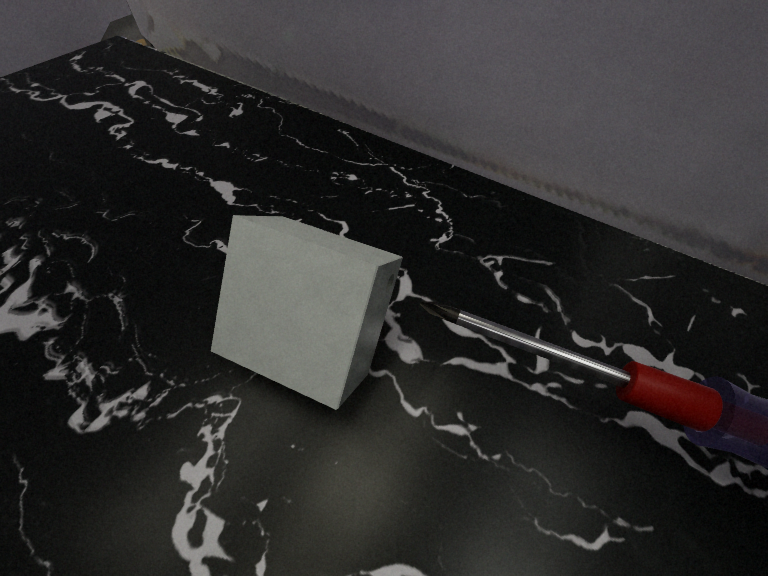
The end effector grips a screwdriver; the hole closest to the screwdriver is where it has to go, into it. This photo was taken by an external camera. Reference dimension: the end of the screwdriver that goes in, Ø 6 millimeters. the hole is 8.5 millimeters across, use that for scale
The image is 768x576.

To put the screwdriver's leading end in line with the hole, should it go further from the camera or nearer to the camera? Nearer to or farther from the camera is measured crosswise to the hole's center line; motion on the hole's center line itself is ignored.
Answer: nearer
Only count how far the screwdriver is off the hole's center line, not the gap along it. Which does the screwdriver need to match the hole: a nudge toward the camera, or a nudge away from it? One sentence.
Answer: It needs a nudge toward the camera.
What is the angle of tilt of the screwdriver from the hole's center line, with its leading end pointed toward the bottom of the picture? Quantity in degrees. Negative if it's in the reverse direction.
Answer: -0.5
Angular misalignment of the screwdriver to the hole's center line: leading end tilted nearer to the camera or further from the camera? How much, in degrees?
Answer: 0.6° further
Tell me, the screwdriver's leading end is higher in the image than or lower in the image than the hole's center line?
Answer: lower
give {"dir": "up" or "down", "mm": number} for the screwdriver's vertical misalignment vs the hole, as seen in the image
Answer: {"dir": "down", "mm": 3}
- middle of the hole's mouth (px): (389, 283)
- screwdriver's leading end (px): (420, 303)
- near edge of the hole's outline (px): (387, 282)
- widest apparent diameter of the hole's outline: 21 px
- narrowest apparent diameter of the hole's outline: 5 px
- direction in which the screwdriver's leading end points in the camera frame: [-0.91, -0.34, 0.25]
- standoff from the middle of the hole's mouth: 1.4 cm
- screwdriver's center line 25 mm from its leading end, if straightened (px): (480, 324)
